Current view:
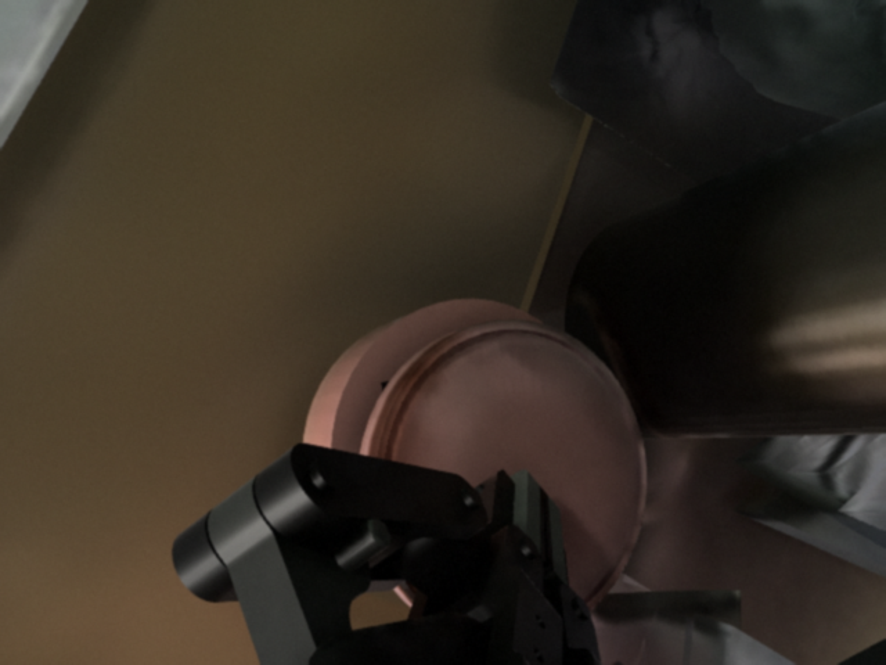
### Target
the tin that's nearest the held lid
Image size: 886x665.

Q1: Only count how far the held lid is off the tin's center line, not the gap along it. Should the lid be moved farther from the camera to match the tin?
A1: No
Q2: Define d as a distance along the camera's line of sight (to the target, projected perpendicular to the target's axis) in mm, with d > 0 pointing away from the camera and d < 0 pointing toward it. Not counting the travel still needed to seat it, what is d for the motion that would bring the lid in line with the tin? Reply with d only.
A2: -6.5
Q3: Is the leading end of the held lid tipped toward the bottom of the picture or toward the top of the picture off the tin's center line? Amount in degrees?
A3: 1° down
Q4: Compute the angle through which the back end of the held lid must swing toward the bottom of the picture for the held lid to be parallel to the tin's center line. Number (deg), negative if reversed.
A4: 1
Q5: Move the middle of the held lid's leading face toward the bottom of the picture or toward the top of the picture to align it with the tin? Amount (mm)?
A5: 7.4 mm up
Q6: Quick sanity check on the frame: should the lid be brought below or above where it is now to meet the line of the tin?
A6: Above
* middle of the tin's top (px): (477, 448)
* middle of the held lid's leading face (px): (502, 475)
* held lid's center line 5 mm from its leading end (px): (511, 475)
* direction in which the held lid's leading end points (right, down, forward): [-0.41, 0.15, 0.90]
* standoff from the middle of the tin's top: 3.7 mm
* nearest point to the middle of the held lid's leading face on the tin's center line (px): (483, 448)
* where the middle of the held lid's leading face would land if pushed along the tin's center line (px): (496, 474)
